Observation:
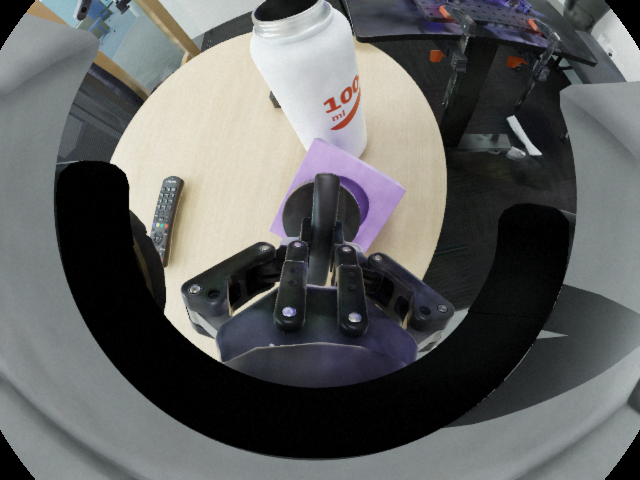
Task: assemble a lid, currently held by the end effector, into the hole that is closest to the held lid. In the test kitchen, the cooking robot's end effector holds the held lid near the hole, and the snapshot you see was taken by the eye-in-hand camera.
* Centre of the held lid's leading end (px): (321, 213)
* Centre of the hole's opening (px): (334, 210)
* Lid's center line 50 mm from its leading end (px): (321, 233)
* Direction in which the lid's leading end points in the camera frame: [0.01, -0.41, 0.91]
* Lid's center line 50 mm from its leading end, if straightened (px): (313, 233)
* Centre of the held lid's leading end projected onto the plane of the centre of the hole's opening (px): (323, 208)

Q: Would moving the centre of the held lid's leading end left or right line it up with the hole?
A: Right

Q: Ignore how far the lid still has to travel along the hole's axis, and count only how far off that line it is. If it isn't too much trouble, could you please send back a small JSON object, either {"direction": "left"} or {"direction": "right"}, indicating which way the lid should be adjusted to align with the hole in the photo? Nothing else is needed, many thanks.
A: {"direction": "right"}

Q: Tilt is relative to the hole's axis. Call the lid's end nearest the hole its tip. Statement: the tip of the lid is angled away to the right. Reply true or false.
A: false
